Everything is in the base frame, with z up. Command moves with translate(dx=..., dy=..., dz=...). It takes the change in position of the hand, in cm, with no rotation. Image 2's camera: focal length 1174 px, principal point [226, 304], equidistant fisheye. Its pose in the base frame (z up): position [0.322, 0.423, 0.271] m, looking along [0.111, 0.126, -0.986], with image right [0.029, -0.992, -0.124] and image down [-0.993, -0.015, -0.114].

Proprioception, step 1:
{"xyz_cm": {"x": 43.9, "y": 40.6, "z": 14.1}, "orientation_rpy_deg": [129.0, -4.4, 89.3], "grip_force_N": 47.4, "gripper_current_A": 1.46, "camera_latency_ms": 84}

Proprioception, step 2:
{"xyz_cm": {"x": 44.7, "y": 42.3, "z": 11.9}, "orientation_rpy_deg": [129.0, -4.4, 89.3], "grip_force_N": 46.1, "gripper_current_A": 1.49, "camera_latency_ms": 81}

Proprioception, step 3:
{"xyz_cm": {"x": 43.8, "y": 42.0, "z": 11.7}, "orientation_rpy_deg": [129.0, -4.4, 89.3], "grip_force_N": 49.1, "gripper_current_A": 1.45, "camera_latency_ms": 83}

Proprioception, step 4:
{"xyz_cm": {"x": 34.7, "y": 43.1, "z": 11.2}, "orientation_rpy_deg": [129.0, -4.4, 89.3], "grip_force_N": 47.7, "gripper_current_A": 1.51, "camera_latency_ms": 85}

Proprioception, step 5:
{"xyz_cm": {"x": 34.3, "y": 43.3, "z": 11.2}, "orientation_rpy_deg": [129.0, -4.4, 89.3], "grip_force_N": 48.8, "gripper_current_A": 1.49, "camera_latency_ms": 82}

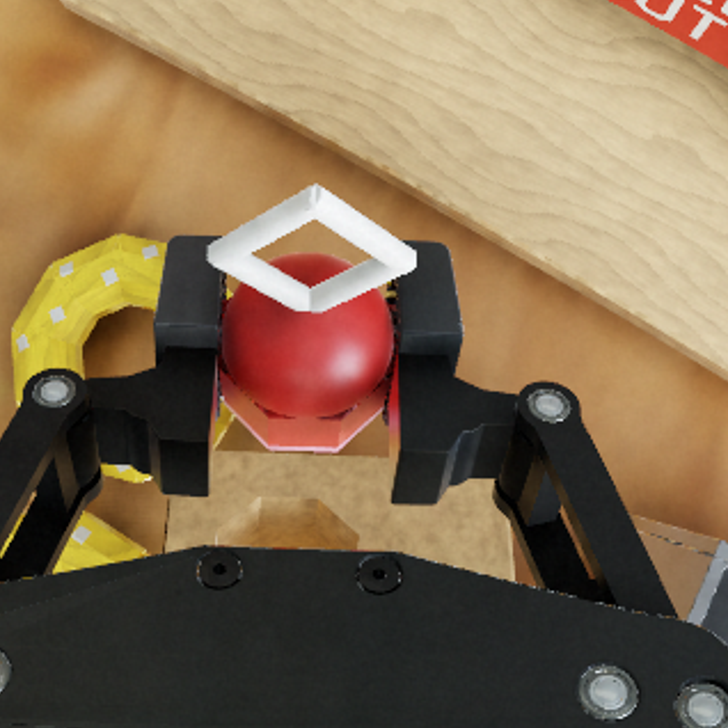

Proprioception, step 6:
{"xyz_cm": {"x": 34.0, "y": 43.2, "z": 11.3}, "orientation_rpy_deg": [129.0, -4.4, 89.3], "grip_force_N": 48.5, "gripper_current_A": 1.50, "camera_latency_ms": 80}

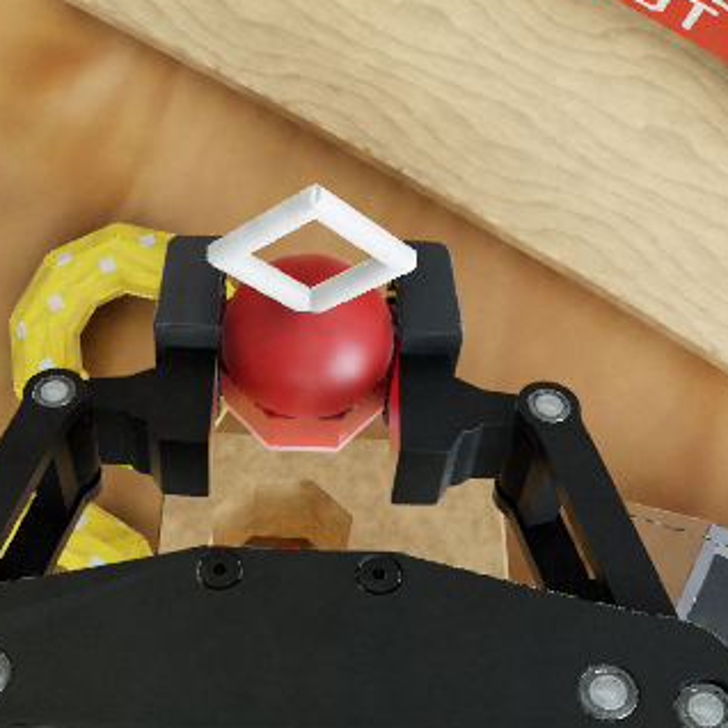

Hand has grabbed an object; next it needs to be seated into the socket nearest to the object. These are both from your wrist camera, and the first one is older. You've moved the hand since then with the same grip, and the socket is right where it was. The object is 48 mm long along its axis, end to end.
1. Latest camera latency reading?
80 ms
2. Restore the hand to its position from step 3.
translate(dx=9.8, dy=-1.2, dz=0.4)
